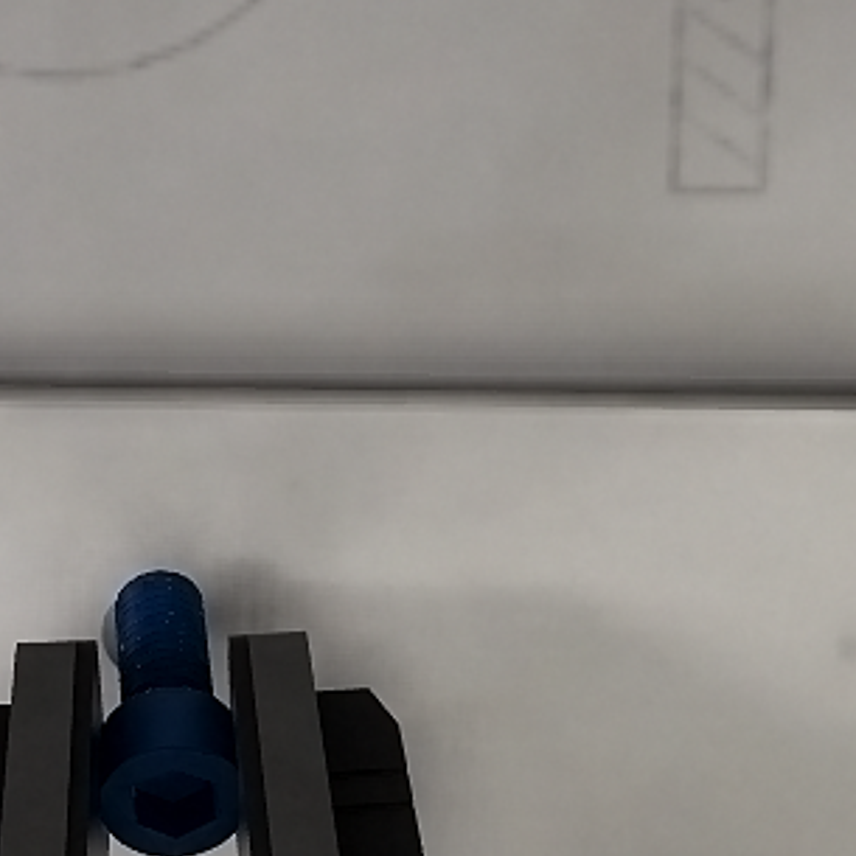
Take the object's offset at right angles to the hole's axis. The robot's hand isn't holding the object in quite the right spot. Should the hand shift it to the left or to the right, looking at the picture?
It should shift it to the left.
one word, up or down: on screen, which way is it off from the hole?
up
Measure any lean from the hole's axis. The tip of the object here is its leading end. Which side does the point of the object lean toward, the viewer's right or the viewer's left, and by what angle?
The viewer's left, 12°
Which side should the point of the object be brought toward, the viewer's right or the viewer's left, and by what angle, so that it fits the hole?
The viewer's right, 12°
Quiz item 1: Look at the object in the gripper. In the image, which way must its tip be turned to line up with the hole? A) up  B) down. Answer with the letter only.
B
